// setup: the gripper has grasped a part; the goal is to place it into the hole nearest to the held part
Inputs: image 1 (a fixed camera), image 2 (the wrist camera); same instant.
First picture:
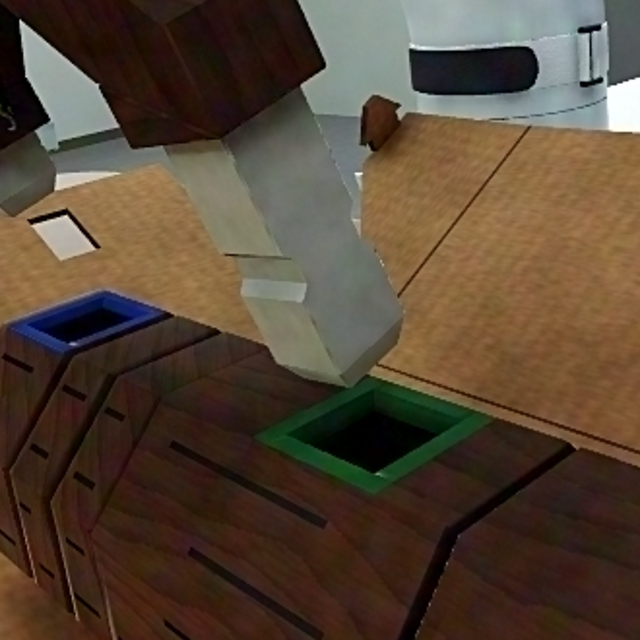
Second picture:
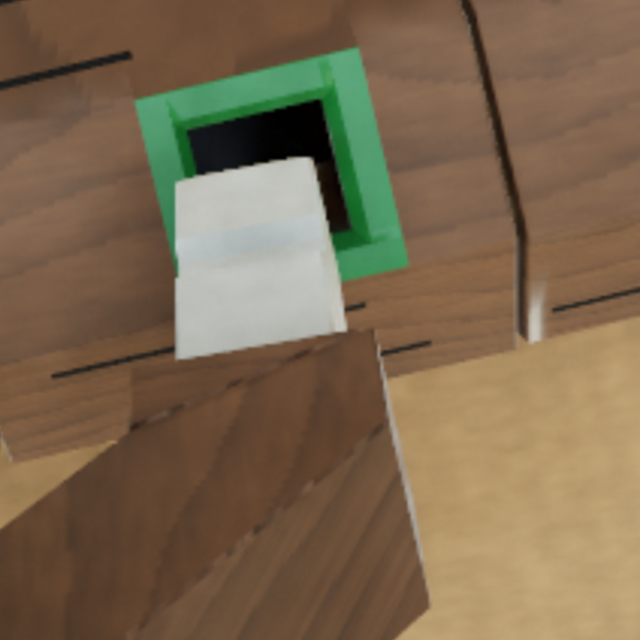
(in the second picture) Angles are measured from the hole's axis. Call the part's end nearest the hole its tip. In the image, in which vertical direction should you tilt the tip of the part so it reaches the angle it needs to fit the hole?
Down

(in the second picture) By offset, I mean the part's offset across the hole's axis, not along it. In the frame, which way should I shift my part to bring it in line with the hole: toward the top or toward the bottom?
top

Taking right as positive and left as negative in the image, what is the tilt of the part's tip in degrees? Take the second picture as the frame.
3°

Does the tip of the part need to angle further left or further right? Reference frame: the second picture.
Further left

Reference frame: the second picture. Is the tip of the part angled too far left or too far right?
Too far right

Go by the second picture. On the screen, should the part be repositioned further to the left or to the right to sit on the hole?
It should be repositioned further to the right.

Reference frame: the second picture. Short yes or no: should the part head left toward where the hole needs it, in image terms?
No
